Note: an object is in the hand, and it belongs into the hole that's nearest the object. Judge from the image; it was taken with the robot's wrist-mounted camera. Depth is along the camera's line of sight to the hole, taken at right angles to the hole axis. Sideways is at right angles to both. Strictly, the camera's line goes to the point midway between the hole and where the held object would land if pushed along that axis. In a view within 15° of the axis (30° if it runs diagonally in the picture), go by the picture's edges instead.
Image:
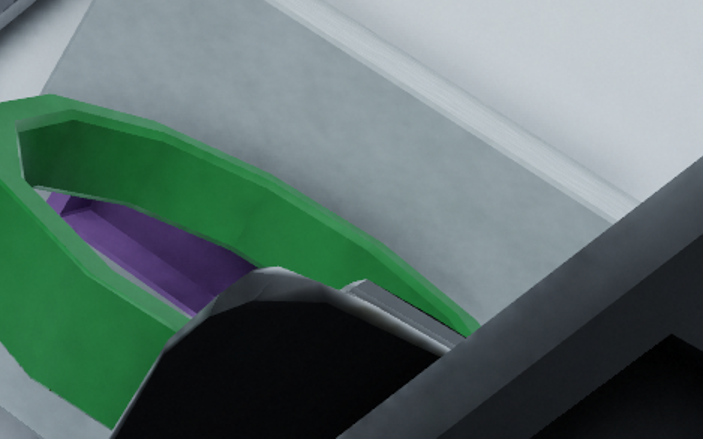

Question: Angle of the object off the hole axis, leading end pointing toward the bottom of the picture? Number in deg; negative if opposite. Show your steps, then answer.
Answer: Leading end at (306, 242)
10 mm back along its center line: (292, 255)
If it were straight, that would be at (286, 252)
The difference has a component of 4.9 px toward the bottom of the picture
At about 7.16 px/mm, that's 4.9 / 7.16 = 0.7 mm
Its back end leans asin(0.7 / 10) = 4° that way, so its leading end points toward the top of the picture
Final answer: -4
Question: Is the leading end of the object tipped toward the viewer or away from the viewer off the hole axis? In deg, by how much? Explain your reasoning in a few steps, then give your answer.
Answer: Leading end at (306, 242)
10 mm back along its center line: (292, 255)
If it were straight, that would be at (286, 252)
The difference has a component of 3.9 px toward the viewer
At about 6.77 px/mm, that's 3.9 / 6.77 = 0.6 mm
Its back end leans asin(0.6 / 10) = 3° that way, so its leading end points away from the viewer
Final answer: 3° away
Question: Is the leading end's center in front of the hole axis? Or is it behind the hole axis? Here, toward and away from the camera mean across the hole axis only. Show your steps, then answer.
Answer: Leading end at (306, 242), hole at (236, 276)
Gap along the axis ≈ 7.2 mm
Pushed straight in, it lands at (320, 235)
Its miss has a component of 93.1 px toward the viewer
Scale that way ≈ 6.15 px/mm
Offset = 93.1 / 6.15 = 15.1 mm
Final answer: in front
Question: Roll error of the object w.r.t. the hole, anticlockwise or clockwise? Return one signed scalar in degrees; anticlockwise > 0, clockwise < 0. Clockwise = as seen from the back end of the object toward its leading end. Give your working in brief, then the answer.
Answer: Across its leading end, its midline runs from (236, 198) to (378, 286)
Matched to the hole, that would run from (237, 197) to (377, 287)
So it's rolled about 1° anticlockwise
Final answer: 1
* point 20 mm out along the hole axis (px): (188, 299)
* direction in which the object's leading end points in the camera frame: [0.15, -0.06, 0.99]
